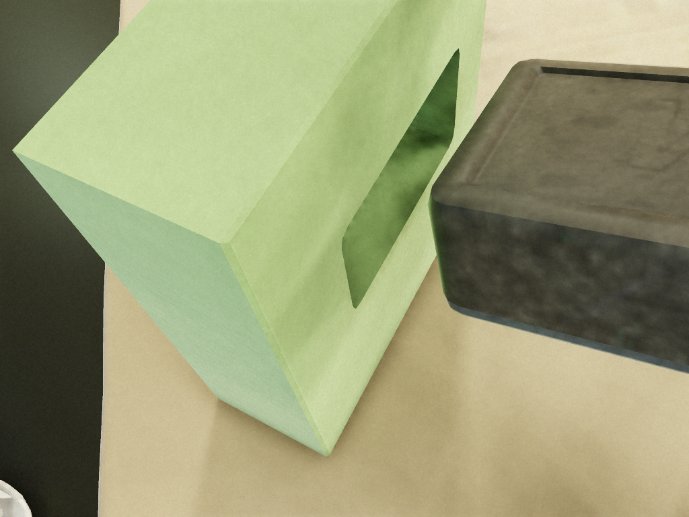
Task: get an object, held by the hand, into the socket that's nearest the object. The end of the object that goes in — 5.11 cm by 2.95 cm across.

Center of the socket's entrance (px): (406, 181)
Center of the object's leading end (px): (477, 177)
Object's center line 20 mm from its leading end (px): (576, 192)
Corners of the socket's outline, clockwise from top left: (460, 42), (453, 139), (354, 313), (339, 239)
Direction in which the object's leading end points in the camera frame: [-0.85, -0.20, 0.49]
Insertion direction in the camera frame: [-0.88, -0.37, 0.31]
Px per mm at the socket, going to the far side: 1.3
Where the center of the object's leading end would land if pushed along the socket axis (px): (415, 155)
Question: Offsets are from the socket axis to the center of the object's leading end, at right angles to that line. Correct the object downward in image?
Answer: Yes
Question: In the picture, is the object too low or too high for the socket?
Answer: It's too high in the picture.
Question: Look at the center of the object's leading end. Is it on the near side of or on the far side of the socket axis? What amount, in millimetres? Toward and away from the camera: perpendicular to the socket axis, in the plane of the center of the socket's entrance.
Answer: 0 mm
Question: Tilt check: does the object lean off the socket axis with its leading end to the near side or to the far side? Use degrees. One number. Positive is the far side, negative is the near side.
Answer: 10
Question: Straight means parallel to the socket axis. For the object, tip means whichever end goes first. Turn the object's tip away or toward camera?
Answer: toward
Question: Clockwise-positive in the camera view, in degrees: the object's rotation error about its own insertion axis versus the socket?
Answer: 12°
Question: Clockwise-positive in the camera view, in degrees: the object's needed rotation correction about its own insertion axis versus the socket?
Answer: -12°
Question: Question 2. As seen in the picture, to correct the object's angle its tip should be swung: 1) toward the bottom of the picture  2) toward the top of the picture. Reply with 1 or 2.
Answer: 2
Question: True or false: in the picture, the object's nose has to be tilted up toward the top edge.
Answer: True
